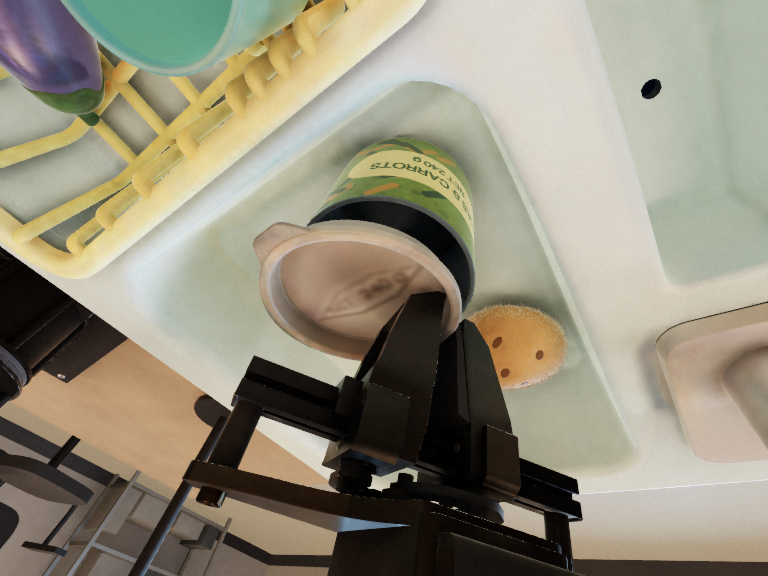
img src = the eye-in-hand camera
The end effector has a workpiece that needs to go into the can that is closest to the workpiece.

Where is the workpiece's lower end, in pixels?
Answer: (363, 288)
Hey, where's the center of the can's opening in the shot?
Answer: (382, 280)
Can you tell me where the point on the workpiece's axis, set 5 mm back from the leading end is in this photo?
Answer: (360, 300)
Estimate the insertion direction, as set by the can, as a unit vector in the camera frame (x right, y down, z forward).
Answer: [0.17, -0.63, 0.76]
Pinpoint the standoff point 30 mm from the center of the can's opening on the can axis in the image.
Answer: (364, 344)
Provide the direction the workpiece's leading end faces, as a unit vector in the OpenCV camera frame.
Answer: [0.10, -0.75, 0.66]
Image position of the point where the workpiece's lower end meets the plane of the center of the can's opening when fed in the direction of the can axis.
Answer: (367, 276)
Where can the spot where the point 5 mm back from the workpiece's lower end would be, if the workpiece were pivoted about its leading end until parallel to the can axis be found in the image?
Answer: (359, 298)
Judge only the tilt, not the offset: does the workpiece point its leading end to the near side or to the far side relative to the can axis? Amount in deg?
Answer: Near side, 8°
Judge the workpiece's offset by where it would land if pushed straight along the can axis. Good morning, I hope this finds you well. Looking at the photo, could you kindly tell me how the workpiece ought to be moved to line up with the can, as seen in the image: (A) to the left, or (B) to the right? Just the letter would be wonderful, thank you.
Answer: B
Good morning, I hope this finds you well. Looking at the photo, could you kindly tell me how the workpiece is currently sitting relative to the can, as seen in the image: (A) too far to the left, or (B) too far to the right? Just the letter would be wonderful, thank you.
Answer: A
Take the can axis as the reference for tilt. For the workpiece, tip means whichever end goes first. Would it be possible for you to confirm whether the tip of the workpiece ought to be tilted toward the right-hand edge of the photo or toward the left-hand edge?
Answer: It ought to be tilted toward the right-hand edge.
